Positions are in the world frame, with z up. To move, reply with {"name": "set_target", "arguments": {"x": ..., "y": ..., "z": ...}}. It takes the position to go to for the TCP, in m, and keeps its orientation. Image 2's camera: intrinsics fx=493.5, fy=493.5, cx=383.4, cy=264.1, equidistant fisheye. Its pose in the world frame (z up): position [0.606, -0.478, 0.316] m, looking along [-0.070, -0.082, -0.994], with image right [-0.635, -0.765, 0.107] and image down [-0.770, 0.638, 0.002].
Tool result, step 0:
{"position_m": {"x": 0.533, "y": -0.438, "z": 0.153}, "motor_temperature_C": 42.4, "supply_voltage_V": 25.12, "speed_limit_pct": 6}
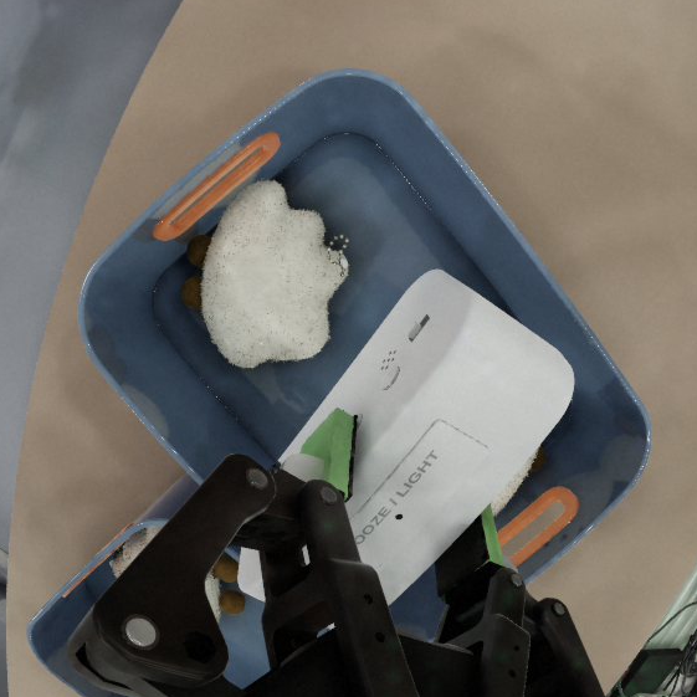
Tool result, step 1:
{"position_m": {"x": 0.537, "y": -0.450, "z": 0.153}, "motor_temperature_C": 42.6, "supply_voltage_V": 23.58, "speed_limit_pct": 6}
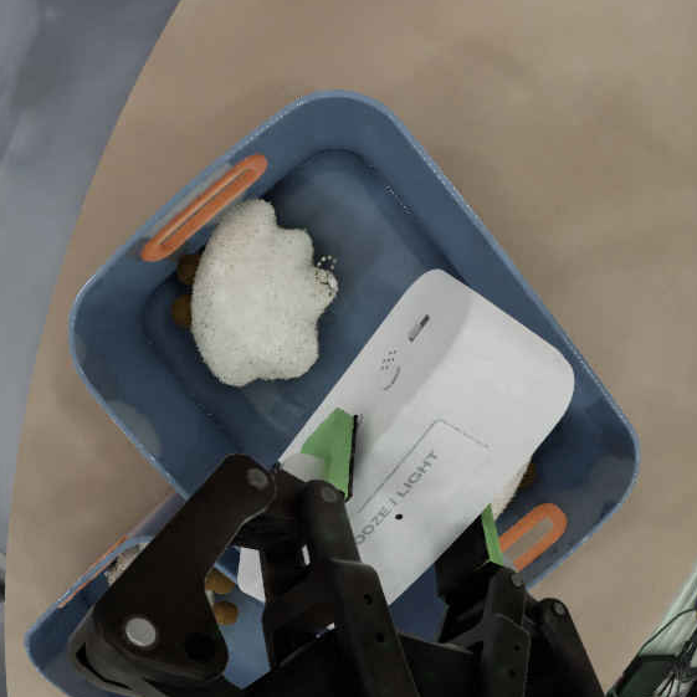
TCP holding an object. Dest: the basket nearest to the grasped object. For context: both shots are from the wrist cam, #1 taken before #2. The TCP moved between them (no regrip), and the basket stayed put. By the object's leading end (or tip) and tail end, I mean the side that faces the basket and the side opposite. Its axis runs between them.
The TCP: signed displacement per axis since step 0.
{"x": 0.004, "y": -0.012, "z": 0.000}
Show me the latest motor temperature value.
42.6 C
